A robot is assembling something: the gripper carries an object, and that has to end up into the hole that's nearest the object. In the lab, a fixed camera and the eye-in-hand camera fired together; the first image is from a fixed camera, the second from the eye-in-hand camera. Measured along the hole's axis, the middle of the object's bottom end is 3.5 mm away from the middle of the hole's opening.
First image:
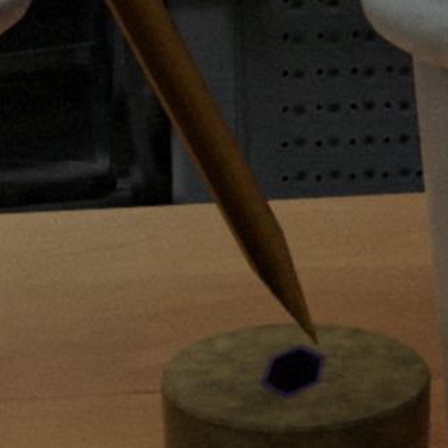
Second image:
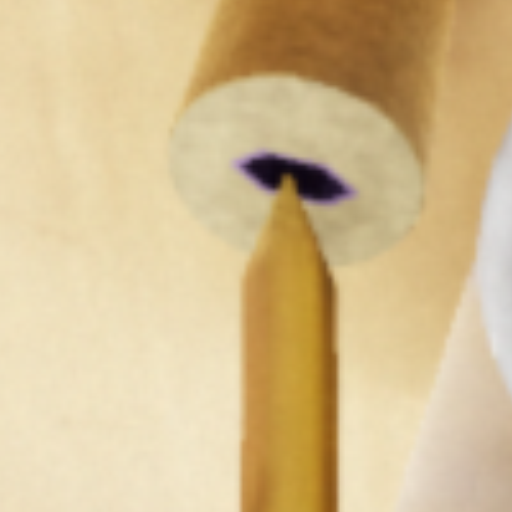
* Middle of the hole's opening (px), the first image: (294, 370)
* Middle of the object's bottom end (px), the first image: (317, 343)
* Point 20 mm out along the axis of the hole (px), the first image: (291, 222)
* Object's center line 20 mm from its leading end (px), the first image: (251, 219)
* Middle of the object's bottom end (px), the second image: (287, 176)
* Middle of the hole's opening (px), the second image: (294, 178)
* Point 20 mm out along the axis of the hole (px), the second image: (269, 276)
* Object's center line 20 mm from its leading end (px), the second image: (289, 314)
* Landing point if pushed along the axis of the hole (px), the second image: (292, 160)
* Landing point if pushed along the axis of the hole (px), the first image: (317, 368)
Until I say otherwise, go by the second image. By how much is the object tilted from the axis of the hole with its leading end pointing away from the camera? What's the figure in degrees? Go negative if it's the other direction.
-22
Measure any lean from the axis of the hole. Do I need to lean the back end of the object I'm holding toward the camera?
Yes.
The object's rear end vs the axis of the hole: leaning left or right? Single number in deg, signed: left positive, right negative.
-13
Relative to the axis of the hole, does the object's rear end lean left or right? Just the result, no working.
Right
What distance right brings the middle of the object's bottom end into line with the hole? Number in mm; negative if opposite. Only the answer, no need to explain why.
0.9
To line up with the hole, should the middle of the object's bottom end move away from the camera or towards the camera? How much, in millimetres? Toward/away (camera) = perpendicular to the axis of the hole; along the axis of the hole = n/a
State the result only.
2.9 mm away
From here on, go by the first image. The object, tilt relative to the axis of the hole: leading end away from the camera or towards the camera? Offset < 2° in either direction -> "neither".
Away
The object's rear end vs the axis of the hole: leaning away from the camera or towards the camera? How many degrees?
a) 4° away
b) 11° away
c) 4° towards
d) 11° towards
d
